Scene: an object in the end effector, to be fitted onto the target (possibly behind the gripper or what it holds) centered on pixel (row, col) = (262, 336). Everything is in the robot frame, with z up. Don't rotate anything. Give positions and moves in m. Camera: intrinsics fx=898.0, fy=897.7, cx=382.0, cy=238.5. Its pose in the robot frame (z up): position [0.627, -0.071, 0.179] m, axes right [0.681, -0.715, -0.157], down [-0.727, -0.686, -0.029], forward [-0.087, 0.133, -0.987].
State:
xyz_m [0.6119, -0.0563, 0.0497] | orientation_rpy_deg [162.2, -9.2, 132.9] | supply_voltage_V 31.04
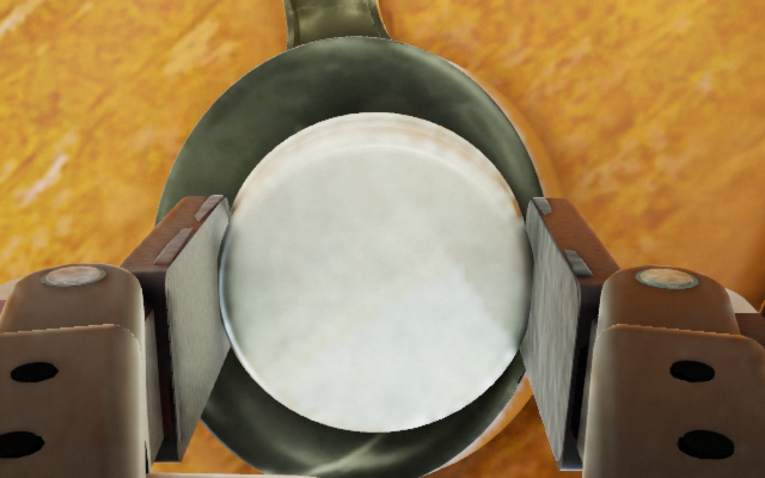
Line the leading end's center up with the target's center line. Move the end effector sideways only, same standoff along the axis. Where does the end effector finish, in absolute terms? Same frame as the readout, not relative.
[0.6063, -0.0502, 0.0497]
